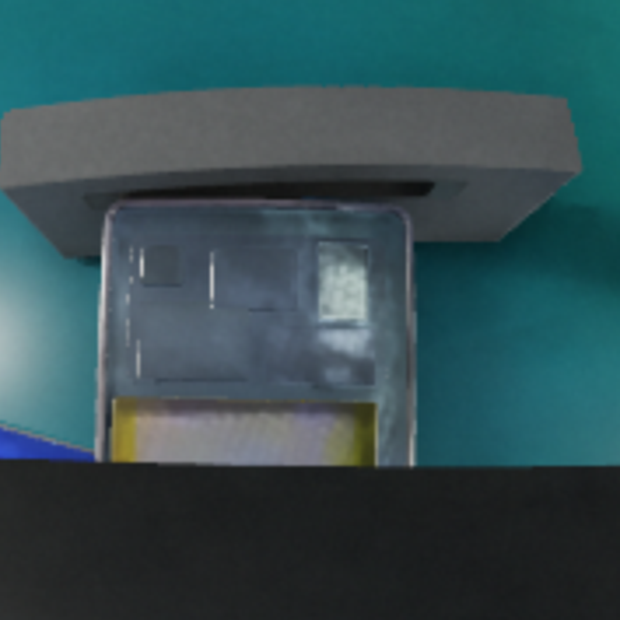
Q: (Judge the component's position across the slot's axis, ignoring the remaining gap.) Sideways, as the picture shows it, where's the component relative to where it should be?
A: Too far left

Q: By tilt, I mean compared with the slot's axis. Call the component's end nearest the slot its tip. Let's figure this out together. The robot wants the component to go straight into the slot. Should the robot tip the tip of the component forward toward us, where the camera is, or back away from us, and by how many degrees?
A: Back away from us, 1.8 degrees.

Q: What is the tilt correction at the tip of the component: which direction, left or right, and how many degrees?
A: Left, 4.2°
